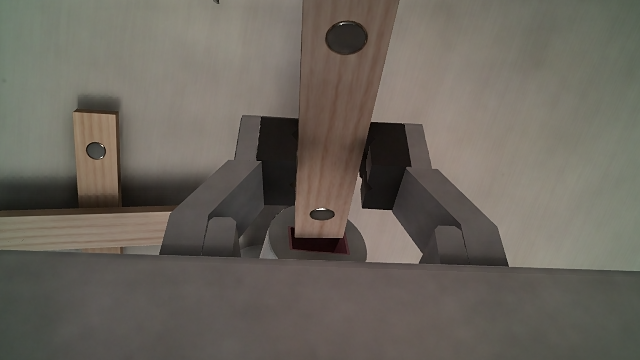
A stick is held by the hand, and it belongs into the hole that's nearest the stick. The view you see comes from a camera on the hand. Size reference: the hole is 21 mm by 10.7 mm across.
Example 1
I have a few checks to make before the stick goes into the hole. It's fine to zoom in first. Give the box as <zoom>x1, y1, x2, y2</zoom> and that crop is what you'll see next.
<zoom>240, 70, 440, 270</zoom>
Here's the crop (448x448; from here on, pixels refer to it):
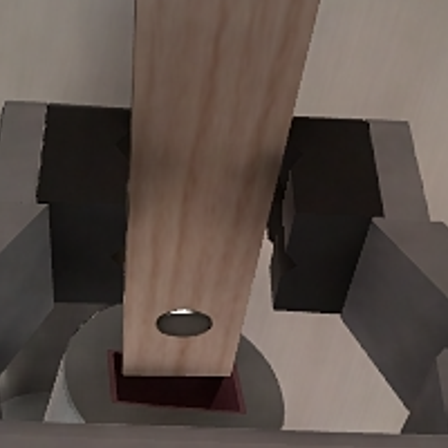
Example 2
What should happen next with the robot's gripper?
Swing the stick's tail end 6.8° right and 19.1° away from the camera, pivoting on its leading end. Roll it 3.4° counterclockwise, as seen from its tail end. Shift the stick 1.6 mm right. Then guide it straight in.
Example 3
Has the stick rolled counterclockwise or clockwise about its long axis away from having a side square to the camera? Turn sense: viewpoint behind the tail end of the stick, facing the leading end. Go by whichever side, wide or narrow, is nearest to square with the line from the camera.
counterclockwise
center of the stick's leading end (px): [176, 356]
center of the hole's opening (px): [176, 382]
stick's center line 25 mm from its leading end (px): [186, 275]
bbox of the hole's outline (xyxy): [112, 352, 240, 412]
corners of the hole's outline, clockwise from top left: [112, 352], [230, 363], [240, 412], [117, 401]
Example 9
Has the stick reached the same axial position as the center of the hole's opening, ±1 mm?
no
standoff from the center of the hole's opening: 5.9 mm
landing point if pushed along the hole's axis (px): [166, 379]
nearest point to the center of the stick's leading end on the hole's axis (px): [186, 358]
